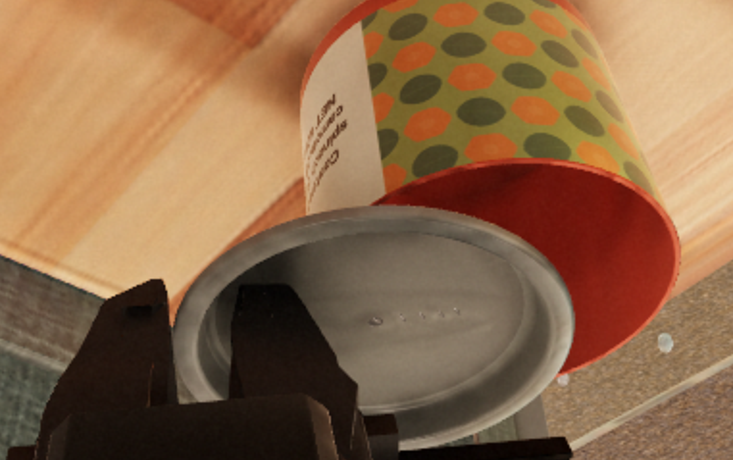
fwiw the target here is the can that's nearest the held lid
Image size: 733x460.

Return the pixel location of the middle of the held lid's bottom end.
[368, 318]
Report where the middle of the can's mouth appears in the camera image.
[493, 290]
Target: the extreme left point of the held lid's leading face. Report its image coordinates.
[210, 340]
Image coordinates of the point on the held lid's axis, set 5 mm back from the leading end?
[370, 342]
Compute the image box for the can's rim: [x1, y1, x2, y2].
[320, 164, 672, 389]
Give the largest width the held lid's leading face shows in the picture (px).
330
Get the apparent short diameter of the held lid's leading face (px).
201
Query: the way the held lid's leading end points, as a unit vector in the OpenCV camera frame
[0.00, -0.68, 0.73]
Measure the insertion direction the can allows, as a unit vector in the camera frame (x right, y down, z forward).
[-0.01, -0.68, 0.73]
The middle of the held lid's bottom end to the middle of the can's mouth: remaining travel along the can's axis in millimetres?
6 mm
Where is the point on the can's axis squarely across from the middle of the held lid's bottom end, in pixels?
[500, 317]
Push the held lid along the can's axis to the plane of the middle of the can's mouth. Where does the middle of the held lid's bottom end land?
[365, 290]
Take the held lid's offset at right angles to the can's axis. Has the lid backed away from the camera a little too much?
No
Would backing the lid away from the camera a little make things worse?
No
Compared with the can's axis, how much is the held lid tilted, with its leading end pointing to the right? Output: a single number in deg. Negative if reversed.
0
